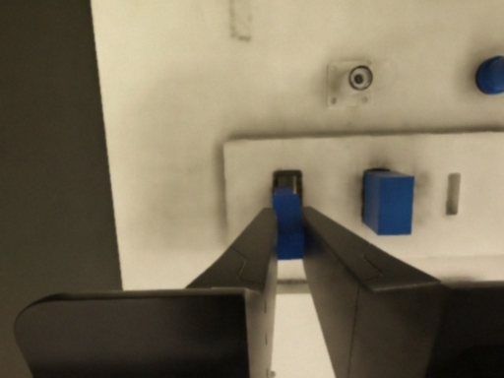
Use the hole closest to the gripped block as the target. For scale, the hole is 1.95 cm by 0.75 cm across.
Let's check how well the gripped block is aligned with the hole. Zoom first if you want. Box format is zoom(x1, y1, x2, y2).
zoom(230, 170, 350, 290)
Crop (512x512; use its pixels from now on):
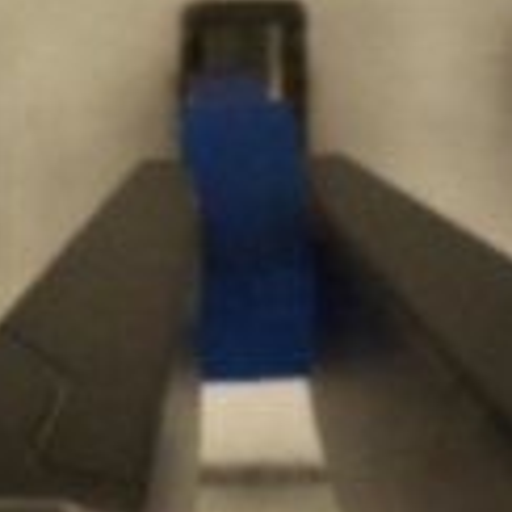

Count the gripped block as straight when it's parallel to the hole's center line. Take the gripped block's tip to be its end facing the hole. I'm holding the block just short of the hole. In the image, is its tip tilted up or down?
Up

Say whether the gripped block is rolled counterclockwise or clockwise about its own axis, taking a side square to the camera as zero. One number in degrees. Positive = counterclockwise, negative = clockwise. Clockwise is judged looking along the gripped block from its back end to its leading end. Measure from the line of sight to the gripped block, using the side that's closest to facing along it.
-7

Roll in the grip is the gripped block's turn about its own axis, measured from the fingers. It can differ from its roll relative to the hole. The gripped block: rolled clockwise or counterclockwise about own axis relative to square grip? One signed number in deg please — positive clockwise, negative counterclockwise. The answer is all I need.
-1

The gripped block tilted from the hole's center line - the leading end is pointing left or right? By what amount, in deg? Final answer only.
Left, 1°

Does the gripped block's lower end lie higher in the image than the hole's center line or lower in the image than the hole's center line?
Lower

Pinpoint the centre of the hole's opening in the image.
[243, 126]

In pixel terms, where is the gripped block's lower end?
[225, 161]

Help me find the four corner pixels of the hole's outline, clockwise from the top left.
[202, 25], [282, 23], [284, 224], [205, 225]

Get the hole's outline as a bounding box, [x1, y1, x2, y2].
[202, 23, 284, 225]

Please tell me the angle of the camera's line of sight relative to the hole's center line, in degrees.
13°

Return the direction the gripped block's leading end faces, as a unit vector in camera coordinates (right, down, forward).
[0.01, -0.41, 0.91]

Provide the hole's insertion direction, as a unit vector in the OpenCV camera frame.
[0.02, -0.18, 0.98]

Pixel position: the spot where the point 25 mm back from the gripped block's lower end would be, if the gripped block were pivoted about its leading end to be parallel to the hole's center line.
[250, 241]

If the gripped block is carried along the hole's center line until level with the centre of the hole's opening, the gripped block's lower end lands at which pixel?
[222, 149]
